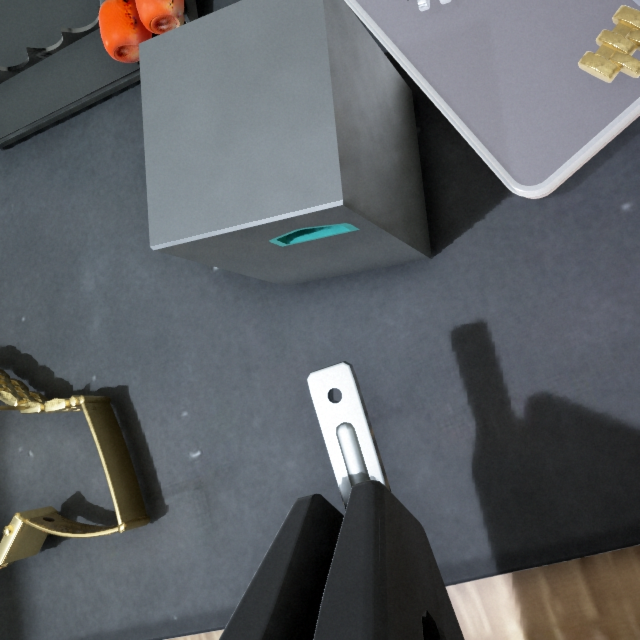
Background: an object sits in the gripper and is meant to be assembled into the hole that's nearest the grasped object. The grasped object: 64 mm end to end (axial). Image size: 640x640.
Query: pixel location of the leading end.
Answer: (327, 366)

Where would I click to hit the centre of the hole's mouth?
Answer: (310, 233)

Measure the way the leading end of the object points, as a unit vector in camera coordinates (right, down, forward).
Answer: [-0.29, -0.95, 0.16]

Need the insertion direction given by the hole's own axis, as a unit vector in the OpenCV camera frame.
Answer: [-0.09, -0.99, 0.14]

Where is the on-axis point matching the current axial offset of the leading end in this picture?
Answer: (322, 367)

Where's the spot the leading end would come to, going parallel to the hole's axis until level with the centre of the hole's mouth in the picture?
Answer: (314, 229)

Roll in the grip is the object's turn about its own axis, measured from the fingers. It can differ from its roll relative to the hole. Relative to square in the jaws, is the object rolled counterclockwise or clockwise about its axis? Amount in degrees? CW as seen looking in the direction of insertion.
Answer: 5.1° clockwise

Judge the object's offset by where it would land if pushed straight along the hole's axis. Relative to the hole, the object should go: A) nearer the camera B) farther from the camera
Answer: B

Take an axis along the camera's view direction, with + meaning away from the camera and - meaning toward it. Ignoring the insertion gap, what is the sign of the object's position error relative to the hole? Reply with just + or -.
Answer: -

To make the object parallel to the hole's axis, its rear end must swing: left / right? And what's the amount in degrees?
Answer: 11.4° left

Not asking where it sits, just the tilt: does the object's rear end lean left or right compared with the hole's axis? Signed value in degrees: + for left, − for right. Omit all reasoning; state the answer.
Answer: -11.4
